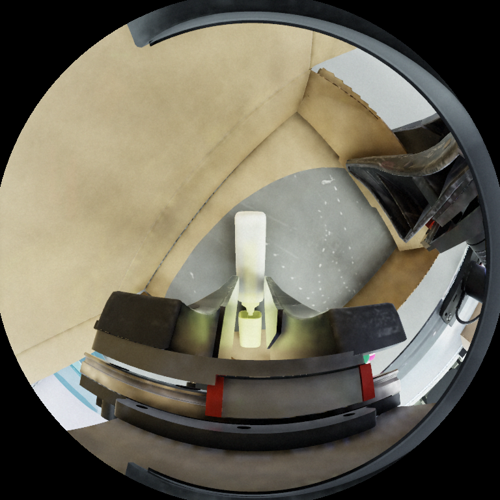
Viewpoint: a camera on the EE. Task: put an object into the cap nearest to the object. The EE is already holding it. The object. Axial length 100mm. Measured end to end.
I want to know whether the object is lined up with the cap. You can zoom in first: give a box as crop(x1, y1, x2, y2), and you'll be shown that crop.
crop(200, 250, 300, 350)
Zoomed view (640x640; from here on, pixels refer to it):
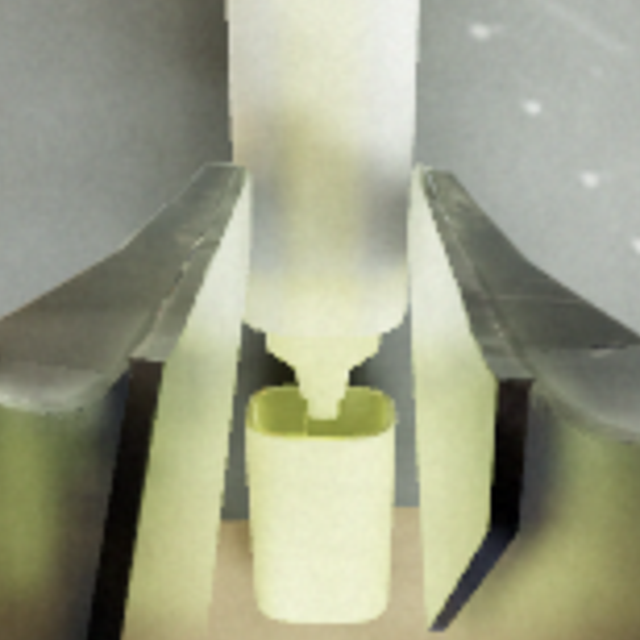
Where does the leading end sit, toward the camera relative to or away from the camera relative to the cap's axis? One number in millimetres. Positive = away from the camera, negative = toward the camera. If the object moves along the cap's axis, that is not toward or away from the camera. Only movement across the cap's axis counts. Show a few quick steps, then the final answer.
Leading end at [322, 415], cap at [320, 411]
Gap along the axis ≈ 1.7 mm
Pushed straight in, it lands at [322, 424]
Its miss has a component of 12.7 px toward the camera
Scale that way ≈ 3.56 px/mm
Offset = 12.7 / 3.56 = 3.6 mm
Final answer: -3.6
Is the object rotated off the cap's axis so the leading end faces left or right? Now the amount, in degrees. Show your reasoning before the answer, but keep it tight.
Leading end at [322, 415]
50 mm back along its center line: [323, 140]
If it were straight, that would be at [320, 113]
The difference has a component of 2.5 px right
At about 7.45 px/mm, that's 2.5 / 7.45 = 0.3 mm
Its back end leans asin(0.3 / 50) = 0° that way
Final answer: 0°
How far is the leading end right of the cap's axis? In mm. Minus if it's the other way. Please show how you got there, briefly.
Leading end at [322, 415], cap at [320, 411]
Gap along the axis ≈ 1.7 mm
Pushed straight in, it lands at [322, 424]
Its miss has a component of 2.1 px right
Scale that way ≈ 6.38 px/mm
Offset = 2.1 / 6.38 = 0.3 mm
Final answer: 0.3
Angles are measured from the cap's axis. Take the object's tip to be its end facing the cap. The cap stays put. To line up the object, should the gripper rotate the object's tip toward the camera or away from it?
Rotate the tip 10° toward the camera.
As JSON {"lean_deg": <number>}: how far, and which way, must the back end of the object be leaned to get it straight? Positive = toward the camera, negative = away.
{"lean_deg": -10}
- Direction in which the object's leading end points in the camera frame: [0.00, 0.92, 0.40]
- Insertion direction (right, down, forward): [0.01, 0.97, 0.24]
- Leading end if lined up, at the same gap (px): [320, 402]
